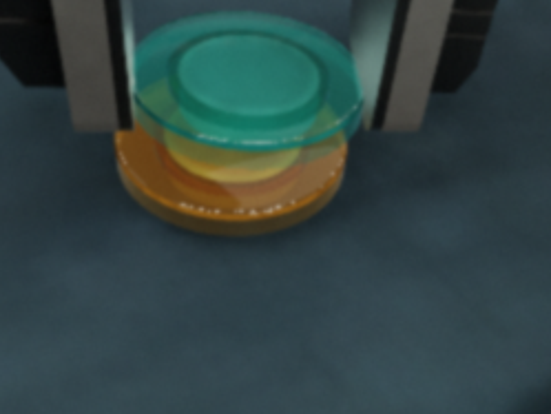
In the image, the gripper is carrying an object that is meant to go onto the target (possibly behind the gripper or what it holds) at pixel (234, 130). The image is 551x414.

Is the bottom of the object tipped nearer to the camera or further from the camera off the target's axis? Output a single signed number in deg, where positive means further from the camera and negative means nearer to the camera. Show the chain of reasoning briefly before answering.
If it were straight, the object would be seen about 49° from end-on
It's seen about 53° from end-on
Its upper end leans 53 - 49 = 4° further from the camera, so its bottom points nearer to the camera
Answer: -4
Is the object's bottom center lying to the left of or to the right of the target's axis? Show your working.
Bottom at [249, 105], target at [234, 130]
Gap along the axis ≈ 2.8 mm
Pushed straight on, it lands at [248, 121]
Its miss has a component of 13.9 px to the right
Scale that way ≈ 7.62 px/mm
Offset = 13.9 / 7.62 = 1.8 mm
Answer: right
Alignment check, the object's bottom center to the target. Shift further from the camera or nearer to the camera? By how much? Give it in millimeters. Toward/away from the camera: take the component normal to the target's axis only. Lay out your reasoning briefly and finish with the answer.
Bottom at [249, 105], target at [234, 130]
Gap along the axis ≈ 2.8 mm
Pushed straight on, it lands at [248, 121]
Its miss has a component of 10.2 px further from the camera
Scale that way ≈ 4.85 px/mm
Offset = 10.2 / 4.85 = 2.1 mm
Answer: 2.1 mm nearer
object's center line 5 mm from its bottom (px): [250, 75]
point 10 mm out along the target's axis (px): [235, 73]
